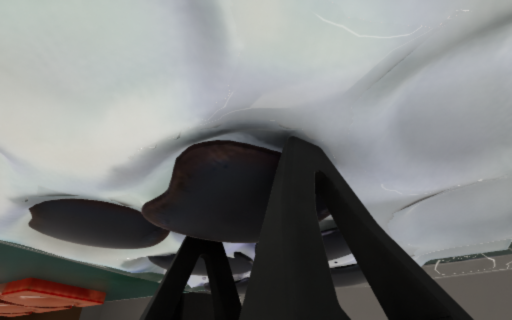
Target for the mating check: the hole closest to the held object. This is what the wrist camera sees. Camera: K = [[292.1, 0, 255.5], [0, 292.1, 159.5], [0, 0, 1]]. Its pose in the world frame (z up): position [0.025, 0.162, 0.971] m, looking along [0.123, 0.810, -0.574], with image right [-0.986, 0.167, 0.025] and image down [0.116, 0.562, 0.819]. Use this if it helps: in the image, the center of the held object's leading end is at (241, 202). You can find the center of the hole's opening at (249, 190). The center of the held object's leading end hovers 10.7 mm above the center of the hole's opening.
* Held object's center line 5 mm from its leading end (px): (241, 213)
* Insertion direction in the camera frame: [-0.02, -0.82, 0.57]
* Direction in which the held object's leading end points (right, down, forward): [-0.05, -0.82, 0.57]
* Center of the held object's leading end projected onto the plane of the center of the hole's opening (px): (241, 181)
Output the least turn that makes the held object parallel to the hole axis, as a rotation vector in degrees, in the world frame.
[0, 1, 0]
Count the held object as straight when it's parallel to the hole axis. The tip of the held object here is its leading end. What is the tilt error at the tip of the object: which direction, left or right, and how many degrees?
Left, 2°
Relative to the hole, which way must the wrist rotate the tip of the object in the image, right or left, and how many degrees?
Right, 2 degrees
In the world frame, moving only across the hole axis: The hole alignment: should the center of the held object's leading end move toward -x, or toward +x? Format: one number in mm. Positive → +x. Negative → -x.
-2
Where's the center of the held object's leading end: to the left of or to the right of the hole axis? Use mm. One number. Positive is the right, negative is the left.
-4
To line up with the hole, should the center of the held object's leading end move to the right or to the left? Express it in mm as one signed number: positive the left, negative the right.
-4
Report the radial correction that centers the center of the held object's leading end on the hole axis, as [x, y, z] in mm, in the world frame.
[-1.8, 9.4, 0.0]
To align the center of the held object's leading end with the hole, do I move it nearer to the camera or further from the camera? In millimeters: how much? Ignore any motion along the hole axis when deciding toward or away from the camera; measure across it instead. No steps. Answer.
9 mm further
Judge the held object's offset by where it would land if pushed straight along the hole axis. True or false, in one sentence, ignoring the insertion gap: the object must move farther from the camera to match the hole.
True, it must move farther from the camera.
